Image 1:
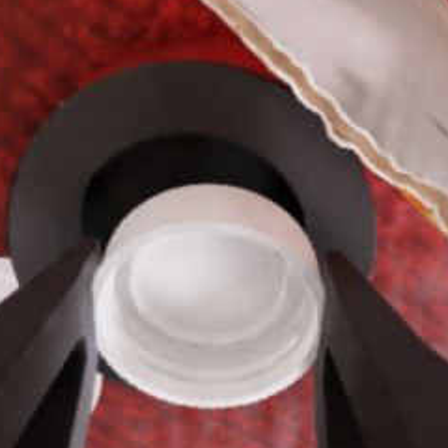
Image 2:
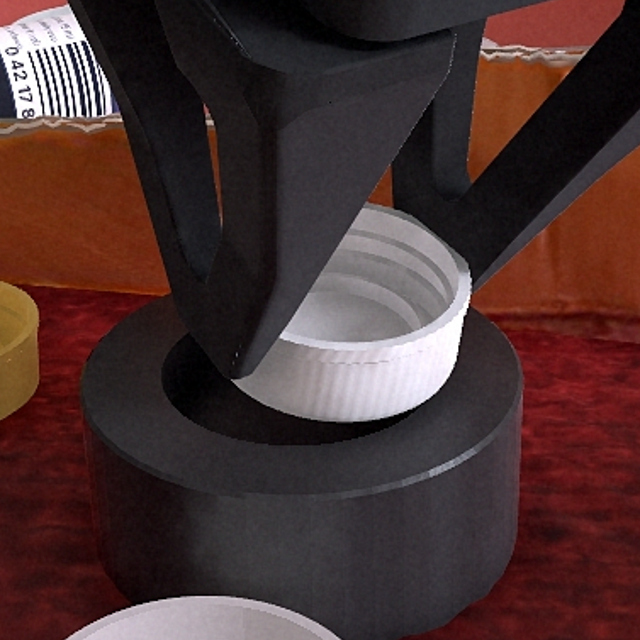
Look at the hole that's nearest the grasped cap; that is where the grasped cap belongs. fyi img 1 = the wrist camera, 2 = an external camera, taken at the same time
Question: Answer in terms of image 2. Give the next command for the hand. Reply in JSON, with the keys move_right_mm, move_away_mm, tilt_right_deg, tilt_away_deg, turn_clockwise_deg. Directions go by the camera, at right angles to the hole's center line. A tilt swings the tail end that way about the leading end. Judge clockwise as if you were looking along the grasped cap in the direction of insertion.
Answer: {"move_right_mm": -4.8, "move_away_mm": 0.3, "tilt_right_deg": -5, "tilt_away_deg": 7, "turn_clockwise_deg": 0}
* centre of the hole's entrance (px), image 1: [188, 246]
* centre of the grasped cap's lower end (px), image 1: [211, 271]
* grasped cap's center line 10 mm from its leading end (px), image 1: [208, 308]
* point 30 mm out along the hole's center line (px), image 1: [172, 339]
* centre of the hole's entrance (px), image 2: [299, 368]
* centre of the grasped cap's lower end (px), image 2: [333, 350]
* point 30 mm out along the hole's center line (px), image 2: [292, 172]
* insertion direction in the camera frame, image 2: [0.05, 0.88, 0.47]
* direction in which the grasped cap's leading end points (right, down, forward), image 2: [-0.03, 0.81, 0.58]
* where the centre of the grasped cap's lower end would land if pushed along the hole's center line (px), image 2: [333, 368]
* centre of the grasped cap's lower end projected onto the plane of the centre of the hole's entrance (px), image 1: [211, 263]

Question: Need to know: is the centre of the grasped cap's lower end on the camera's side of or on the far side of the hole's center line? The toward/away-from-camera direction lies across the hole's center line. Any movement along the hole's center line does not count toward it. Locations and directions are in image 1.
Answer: far side
